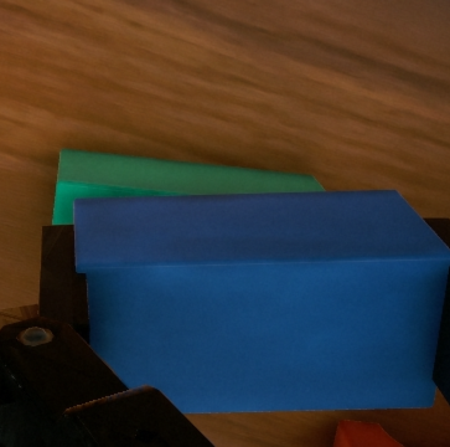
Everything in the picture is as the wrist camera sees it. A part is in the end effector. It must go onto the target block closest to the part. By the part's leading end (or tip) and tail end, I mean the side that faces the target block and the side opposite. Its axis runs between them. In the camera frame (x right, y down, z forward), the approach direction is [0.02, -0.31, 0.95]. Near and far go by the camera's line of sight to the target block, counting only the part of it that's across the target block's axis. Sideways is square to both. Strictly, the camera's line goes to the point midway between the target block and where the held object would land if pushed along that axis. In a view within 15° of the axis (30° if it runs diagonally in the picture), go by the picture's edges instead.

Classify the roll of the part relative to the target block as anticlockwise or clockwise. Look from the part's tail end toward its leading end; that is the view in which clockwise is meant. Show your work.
Across its leading end, its midline runs from [74, 266] to [388, 258]
Matched to the target block, that would run from [75, 247] to [384, 276]
So it's rolled about 8° anticlockwise
Answer: Anticlockwise

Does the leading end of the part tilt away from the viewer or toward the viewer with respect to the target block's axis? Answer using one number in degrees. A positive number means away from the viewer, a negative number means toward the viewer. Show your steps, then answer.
If it were straight, the part would be seen about 22° from end-on
It's seen about 28° from end-on
Its tail end leans 28 - 22 = 6° away from the viewer, so its leading end points toward the viewer
Answer: -6

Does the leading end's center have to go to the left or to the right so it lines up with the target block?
Left

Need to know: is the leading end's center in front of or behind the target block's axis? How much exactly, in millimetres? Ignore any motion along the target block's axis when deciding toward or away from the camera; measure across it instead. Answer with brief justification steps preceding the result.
Leading end at [231, 262], target block at [191, 262]
Gap along the axis ≈ 16.8 mm
Pushed straight on, it lands at [219, 233]
Its miss has a component of 17.8 px toward the viewer
Scale that way ≈ 4.5 px/mm
Offset = 17.8 / 4.5 = 4.0 mm
Answer: 4.0 mm in front
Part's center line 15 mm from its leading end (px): [246, 299]
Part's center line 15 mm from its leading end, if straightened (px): [244, 292]
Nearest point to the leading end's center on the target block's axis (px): [201, 292]
